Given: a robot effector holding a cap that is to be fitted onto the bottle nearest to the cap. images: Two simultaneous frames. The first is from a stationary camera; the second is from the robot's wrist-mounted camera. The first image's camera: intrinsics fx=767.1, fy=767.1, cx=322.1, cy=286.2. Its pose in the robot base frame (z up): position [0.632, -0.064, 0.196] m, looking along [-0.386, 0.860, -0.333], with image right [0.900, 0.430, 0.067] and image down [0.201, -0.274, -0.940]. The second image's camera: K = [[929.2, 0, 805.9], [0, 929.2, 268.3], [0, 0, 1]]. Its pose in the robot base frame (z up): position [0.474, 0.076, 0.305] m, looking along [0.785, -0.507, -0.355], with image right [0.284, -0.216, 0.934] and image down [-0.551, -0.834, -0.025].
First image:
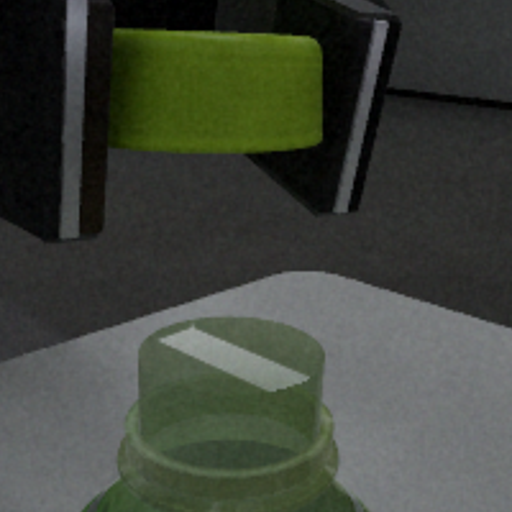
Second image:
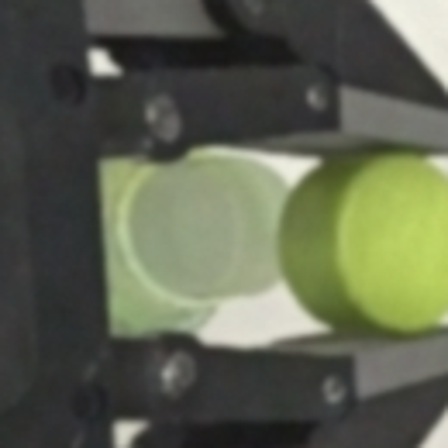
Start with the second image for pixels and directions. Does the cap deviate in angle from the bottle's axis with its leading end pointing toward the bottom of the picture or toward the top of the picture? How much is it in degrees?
0 degrees
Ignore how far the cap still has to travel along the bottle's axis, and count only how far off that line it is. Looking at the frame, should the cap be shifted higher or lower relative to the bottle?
Higher
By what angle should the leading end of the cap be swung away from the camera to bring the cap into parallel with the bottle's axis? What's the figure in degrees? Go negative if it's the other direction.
-3
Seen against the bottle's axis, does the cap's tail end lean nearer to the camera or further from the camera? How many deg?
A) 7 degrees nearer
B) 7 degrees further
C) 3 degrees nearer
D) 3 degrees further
C
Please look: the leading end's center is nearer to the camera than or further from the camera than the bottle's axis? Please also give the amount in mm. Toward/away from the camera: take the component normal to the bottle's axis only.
nearer, 2.0 mm
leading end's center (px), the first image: (201, 137)
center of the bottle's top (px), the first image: (232, 351)
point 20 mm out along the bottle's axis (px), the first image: (237, 210)
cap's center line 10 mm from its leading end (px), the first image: (200, 53)
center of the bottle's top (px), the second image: (242, 226)
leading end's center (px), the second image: (359, 244)
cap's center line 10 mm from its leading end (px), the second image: (403, 243)
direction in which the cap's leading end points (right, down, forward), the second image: [-0.91, 0.02, 0.40]
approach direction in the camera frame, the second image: [-0.93, 0.03, 0.36]
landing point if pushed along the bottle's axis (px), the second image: (234, 250)
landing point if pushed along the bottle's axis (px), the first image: (198, 351)
